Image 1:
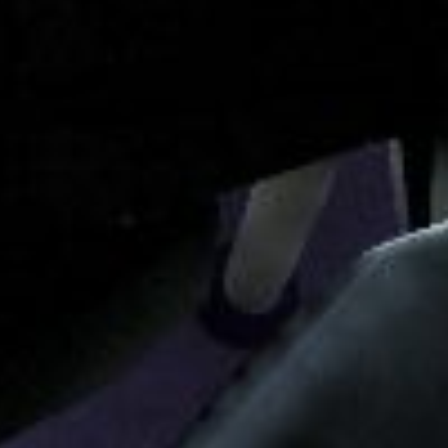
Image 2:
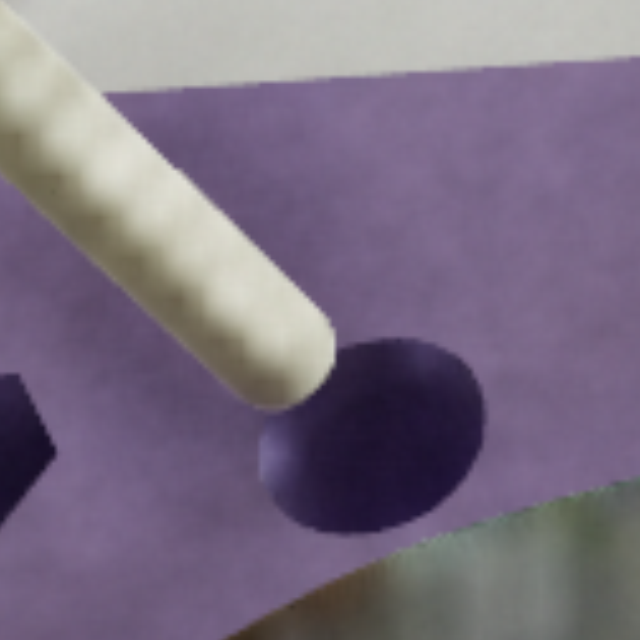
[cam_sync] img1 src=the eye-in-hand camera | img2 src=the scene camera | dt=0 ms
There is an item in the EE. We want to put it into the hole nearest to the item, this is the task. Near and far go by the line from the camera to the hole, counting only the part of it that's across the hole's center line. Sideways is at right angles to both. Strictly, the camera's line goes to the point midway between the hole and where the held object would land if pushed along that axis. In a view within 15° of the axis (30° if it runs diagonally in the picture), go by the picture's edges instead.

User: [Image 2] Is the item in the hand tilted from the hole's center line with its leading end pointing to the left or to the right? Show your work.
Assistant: Leading end at [299, 373]
10 mm back along its center line: [169, 249]
If it were straight, that would be at [236, 246]
The difference has a component of 61.6 px to the left
At about 22.14 px/mm, that's 61.6 / 22.14 = 2.8 mm
Its back end leans asin(2.8 / 10) = 16° that way, so its leading end points to the right
Final answer: right
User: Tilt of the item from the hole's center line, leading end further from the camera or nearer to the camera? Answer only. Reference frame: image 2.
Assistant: nearer
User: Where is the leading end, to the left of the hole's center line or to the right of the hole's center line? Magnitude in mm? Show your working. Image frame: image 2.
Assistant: Leading end at [299, 373], hole at [372, 436]
Gap along the axis ≈ 5.2 mm
Pushed straight in, it lands at [331, 437]
Its miss has a component of 37.1 px to the left
Scale that way ≈ 21.56 px/mm
Offset = 37.1 / 21.56 = 1.7 mm
Final answer: 1.7 mm left
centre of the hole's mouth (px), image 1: [244, 296]
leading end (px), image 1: [251, 286]
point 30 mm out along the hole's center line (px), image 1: [316, 121]
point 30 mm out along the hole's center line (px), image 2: [180, 46]
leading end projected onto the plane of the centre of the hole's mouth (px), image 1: [240, 314]
